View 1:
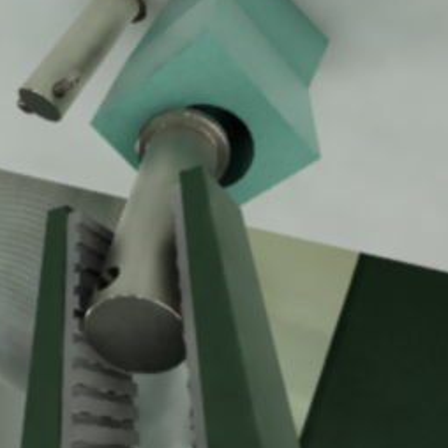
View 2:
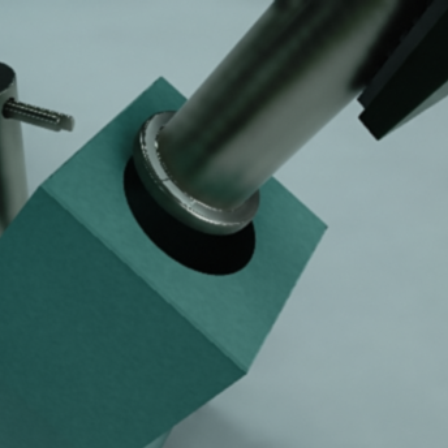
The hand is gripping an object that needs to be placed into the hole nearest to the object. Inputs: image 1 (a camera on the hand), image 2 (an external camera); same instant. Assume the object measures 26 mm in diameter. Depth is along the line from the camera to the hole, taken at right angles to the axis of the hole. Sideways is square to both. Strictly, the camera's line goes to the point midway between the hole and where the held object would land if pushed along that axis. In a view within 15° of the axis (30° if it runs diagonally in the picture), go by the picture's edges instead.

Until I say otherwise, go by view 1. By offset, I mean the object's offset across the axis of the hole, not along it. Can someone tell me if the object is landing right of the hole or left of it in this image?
It's landing left of it.

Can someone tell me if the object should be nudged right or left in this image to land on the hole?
It should be nudged right.

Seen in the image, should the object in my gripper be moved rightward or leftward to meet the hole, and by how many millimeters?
Rightward, 6 mm
